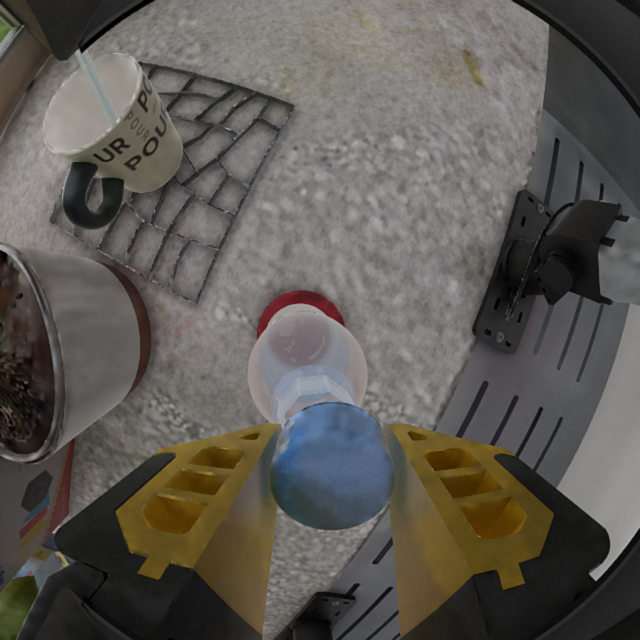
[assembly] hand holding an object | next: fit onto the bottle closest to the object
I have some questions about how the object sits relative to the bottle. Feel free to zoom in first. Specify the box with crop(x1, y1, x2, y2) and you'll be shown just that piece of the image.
crop(240, 330, 450, 540)
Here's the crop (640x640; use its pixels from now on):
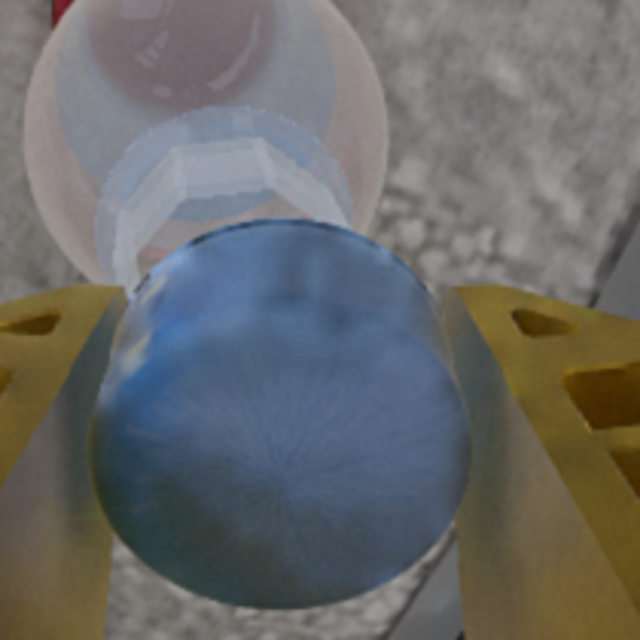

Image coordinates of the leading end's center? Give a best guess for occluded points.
[281, 370]

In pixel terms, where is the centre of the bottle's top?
[238, 294]

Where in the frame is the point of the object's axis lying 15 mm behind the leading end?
[280, 452]

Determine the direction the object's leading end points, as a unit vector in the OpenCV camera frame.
[0.04, -0.07, 1.00]

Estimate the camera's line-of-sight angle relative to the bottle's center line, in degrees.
25°

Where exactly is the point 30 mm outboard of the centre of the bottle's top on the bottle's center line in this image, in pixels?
[272, 449]

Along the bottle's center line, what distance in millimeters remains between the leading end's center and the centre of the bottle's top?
10.4 mm

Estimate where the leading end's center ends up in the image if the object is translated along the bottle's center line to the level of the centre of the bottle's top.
[268, 324]

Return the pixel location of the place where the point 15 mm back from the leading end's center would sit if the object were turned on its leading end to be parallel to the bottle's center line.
[304, 453]

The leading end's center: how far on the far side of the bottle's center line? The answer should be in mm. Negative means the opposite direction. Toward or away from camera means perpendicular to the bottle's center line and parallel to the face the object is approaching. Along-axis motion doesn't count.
4.2

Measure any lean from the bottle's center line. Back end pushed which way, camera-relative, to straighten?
Away from the camera.

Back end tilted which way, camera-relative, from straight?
Toward the camera.
